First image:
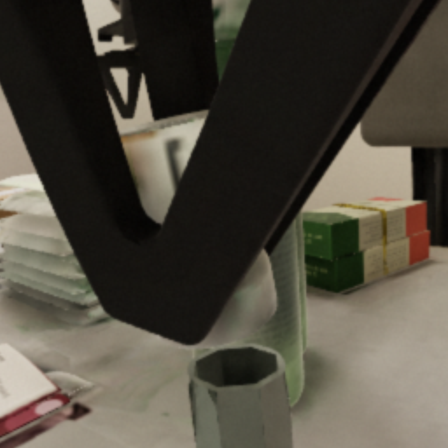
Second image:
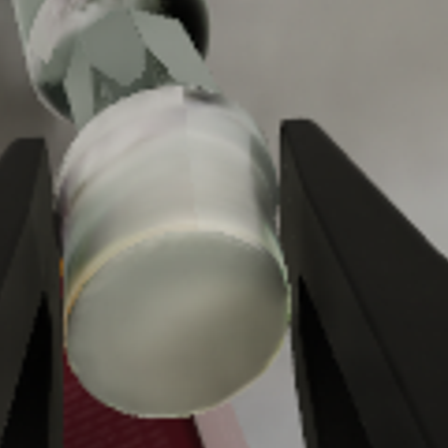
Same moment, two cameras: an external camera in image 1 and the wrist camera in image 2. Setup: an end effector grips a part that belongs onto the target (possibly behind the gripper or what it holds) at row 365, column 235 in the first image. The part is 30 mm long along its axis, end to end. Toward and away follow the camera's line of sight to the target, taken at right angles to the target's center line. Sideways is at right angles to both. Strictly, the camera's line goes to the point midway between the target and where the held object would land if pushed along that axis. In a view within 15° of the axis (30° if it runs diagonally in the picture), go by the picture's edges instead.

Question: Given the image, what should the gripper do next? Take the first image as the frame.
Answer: Swing the part's rear end 8° to the right and 5° further from the camera, pivoting on its leading end. Shift the part 2.6 mm to the right and 1.2 mm further from the camera. Then slide it straight on.
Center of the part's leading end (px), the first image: (213, 313)
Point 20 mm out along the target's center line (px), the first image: (224, 246)
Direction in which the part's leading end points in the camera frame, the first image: [0.17, 0.93, 0.33]
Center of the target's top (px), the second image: (167, 153)
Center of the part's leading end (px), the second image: (163, 182)
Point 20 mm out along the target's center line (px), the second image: (207, 243)
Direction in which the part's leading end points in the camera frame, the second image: [-0.04, -0.22, 0.97]
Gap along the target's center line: 10.0 mm
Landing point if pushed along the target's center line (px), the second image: (146, 141)
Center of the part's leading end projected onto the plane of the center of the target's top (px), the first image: (220, 370)
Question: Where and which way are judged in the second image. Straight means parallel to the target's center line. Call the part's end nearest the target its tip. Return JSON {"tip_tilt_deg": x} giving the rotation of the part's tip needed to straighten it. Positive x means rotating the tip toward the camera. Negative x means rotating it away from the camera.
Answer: {"tip_tilt_deg": 7}
